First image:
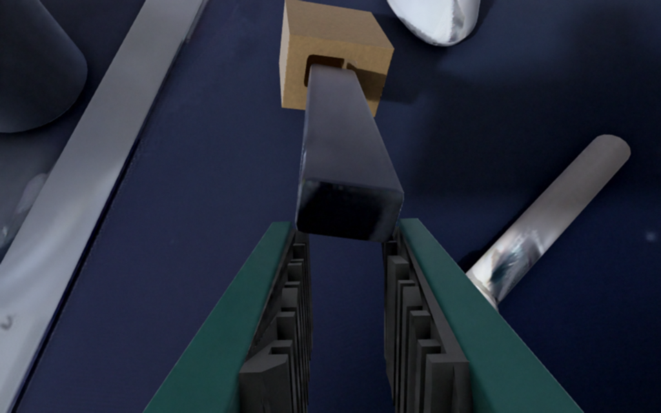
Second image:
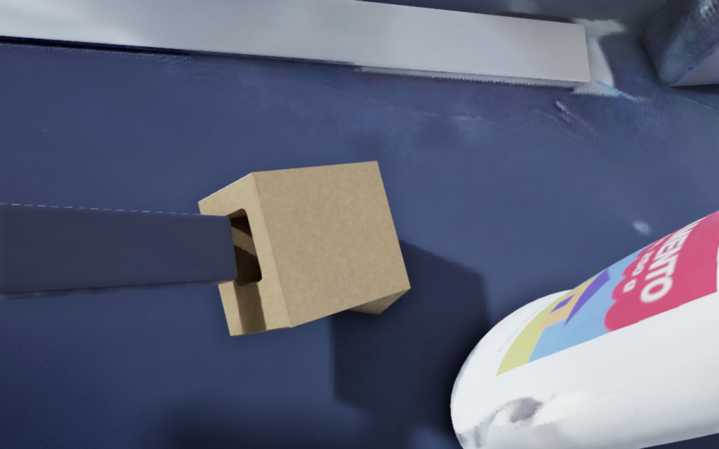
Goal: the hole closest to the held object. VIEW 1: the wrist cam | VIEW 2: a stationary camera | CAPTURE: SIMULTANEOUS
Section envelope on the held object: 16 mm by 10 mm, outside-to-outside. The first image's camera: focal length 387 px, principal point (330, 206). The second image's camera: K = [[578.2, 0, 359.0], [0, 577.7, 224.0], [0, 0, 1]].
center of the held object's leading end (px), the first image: (331, 80)
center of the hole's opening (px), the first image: (330, 73)
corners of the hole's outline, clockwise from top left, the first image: (307, 53), (358, 60), (351, 92), (303, 87)
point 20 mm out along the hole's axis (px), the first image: (337, 99)
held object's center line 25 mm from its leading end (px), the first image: (333, 99)
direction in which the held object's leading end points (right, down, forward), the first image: [-0.03, -0.51, 0.86]
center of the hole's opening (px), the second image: (241, 248)
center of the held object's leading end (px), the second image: (222, 250)
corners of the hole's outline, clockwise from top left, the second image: (220, 218), (245, 206), (263, 280), (237, 287)
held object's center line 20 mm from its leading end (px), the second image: (149, 251)
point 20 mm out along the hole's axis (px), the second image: (165, 263)
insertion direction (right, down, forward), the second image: [0.71, -0.14, 0.69]
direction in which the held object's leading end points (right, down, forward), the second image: [0.59, 0.03, 0.80]
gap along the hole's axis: 5.2 mm
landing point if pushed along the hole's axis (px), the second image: (240, 247)
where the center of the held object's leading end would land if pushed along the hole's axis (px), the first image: (329, 74)
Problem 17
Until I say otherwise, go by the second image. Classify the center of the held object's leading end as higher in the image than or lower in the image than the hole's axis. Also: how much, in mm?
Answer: 0.3 mm higher
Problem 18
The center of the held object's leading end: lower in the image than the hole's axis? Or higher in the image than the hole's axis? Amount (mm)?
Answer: 0.3 mm higher
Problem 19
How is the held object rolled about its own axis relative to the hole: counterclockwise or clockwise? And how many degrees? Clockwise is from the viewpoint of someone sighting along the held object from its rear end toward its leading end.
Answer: 1° clockwise
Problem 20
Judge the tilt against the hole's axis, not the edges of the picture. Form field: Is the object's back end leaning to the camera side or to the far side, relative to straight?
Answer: The back end leans 11° to the camera side.
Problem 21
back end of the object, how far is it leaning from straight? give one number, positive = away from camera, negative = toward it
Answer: -11°
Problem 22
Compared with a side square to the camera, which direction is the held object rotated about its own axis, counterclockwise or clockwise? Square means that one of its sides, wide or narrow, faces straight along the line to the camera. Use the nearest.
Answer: counterclockwise
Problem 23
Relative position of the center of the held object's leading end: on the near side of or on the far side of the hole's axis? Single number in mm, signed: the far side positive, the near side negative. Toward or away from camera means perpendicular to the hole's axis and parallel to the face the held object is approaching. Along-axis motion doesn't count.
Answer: 0.3
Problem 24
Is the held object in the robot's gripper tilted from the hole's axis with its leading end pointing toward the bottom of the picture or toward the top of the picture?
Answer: down
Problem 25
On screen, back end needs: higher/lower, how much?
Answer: Lower, 8°
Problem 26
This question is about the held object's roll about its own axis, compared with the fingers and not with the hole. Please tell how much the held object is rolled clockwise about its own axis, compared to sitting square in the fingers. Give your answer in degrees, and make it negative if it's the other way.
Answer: 12
